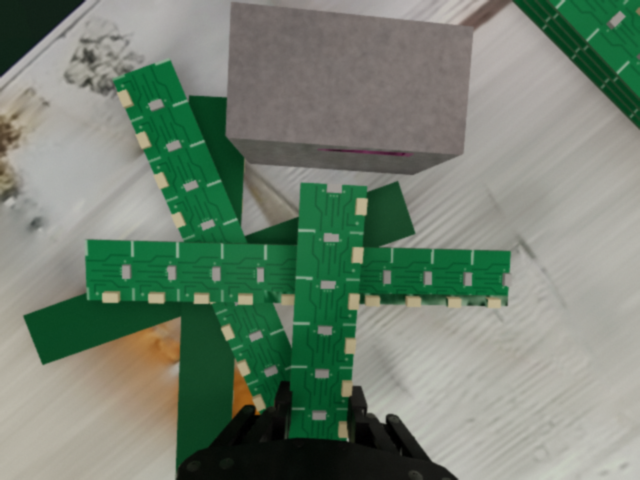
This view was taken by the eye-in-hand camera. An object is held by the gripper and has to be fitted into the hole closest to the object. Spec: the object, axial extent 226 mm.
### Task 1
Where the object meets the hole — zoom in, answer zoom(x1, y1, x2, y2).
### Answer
zoom(180, 70, 530, 420)
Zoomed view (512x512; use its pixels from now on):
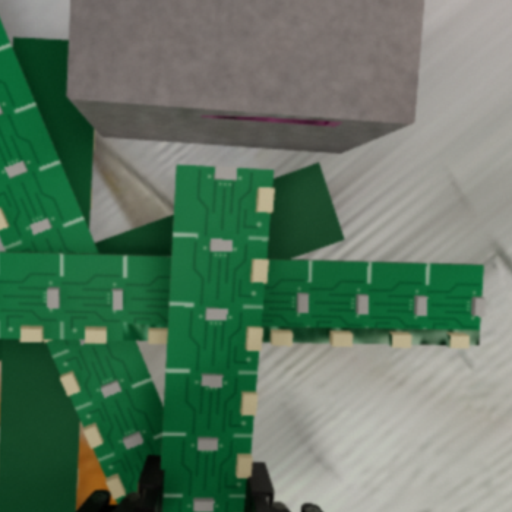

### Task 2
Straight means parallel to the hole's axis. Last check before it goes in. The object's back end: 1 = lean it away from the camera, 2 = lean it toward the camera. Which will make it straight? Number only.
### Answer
2

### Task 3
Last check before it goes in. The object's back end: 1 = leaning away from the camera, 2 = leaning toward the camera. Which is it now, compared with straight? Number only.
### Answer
1

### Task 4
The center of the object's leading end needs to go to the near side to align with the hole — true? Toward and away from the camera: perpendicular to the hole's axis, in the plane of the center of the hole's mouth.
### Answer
yes

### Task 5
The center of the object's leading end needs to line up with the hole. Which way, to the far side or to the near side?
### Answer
near side

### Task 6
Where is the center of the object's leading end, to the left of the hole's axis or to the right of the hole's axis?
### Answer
left

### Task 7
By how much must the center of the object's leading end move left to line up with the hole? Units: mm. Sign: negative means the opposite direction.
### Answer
-12.4
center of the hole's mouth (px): (271, 119)
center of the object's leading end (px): (225, 166)
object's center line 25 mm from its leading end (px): (220, 246)
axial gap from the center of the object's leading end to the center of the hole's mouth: 11.5 mm
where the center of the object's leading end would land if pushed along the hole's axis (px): (227, 129)
